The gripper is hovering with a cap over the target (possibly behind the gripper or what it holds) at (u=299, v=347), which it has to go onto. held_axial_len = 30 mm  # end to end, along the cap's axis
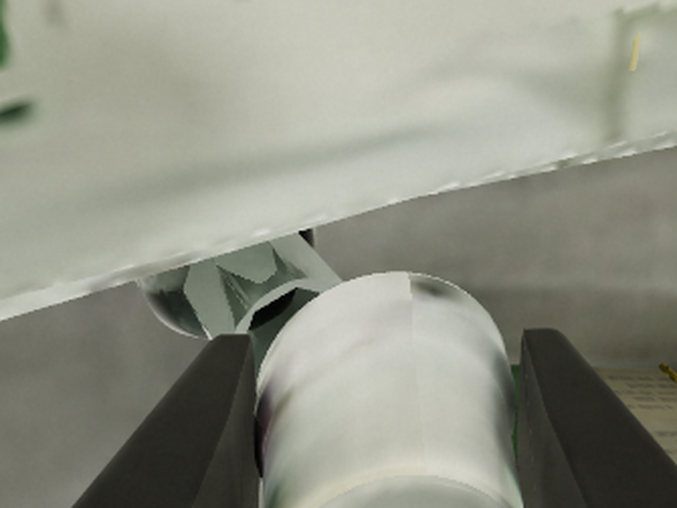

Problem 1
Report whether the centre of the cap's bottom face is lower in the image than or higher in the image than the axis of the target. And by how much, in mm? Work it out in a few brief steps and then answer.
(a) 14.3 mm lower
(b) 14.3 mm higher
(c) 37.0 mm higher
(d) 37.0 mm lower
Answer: Leading end at (381, 382), target at (299, 347)
Gap along the axis ≈ 40.8 mm
Pushed straight on, it lands at (262, 233)
Its miss has a component of 118.6 px up in the image
Scale that way ≈ 8.29 px/mm
Offset = 118.6 / 8.29 = 14.3 mm
Answer: b
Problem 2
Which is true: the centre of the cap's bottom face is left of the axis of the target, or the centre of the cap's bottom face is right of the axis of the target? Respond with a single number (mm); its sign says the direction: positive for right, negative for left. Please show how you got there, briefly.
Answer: Leading end at (381, 382), target at (299, 347)
Gap along the axis ≈ 40.8 mm
Pushed straight on, it lands at (262, 233)
Its miss has a component of 36.0 px left
Scale that way ≈ 8.51 px/mm
Offset = 36.0 / 8.51 = 4.2 mm
Answer: -4.2
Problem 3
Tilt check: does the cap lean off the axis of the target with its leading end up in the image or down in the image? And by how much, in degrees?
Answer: 2 degrees up
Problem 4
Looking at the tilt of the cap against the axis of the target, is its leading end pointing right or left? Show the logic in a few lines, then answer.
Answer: Leading end at (381, 382)
10 mm back along its center line: (385, 441)
If it were straight, that would be at (422, 434)
The difference has a component of 35.5 px left
At about 11.98 px/mm, that's 35.5 / 11.98 = 3.0 mm
Its back end leans asin(3.0 / 10) = 17° that way, so its leading end points right
Answer: right
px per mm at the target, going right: 8.4
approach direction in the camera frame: [-0.33, -0.17, 0.93]
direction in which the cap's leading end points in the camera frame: [-0.03, -0.22, 0.97]
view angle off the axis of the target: 28 degrees
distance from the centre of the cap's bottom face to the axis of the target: 14.9 mm
